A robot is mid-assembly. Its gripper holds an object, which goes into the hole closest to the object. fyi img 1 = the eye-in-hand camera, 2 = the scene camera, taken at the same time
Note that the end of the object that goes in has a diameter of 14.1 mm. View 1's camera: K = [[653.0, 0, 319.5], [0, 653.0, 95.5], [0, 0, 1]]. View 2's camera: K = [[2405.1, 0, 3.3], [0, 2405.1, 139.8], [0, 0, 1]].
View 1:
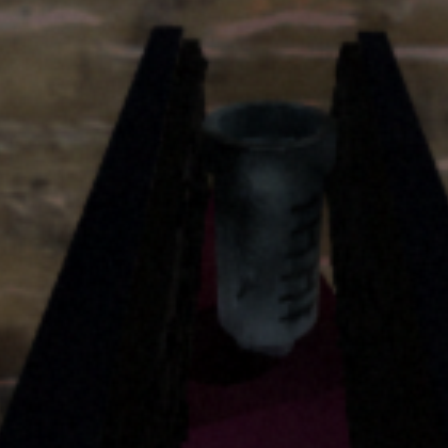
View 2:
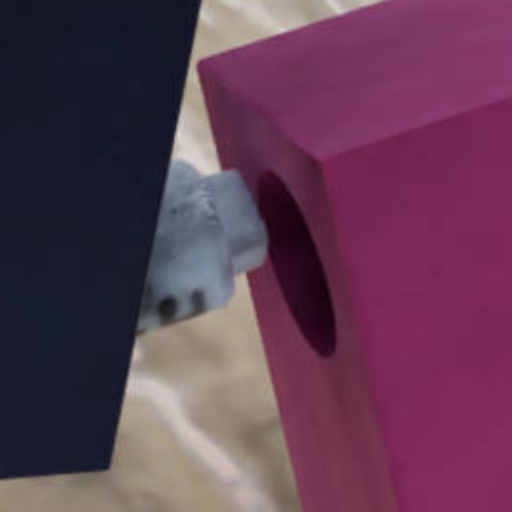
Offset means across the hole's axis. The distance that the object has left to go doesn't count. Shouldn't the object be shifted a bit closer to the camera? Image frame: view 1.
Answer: No

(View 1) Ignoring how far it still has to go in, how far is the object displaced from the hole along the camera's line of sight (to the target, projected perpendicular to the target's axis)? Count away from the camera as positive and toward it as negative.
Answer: -2.2 mm

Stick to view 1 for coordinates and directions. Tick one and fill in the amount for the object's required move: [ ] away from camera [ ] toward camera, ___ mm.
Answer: Away from camera, 2.2 mm

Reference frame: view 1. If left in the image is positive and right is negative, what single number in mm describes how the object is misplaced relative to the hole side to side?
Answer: -5.6 mm

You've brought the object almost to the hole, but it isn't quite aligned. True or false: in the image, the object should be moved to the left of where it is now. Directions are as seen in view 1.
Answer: True

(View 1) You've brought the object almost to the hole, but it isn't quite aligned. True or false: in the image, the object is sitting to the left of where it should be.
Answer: False
